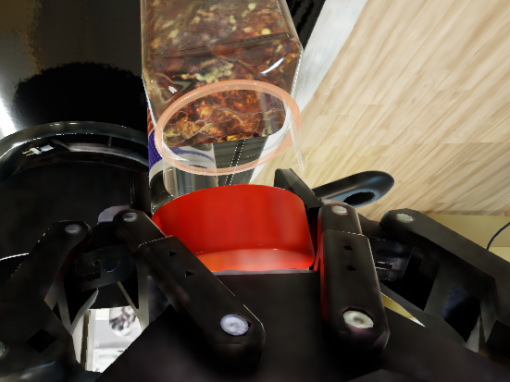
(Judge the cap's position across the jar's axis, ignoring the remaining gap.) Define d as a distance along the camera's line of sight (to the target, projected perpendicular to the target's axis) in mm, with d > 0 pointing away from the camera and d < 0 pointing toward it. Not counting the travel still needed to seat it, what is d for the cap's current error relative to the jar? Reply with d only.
10
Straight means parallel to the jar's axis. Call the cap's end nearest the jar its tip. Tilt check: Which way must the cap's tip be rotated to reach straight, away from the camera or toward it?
The tip must be rotated 3° away from the camera.
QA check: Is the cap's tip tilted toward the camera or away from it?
The tip is tilted 3° toward the camera.
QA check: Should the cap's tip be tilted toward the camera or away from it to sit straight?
The tip should be tilted 3° away from the camera.
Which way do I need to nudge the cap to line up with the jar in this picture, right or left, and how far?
Right, 5 mm
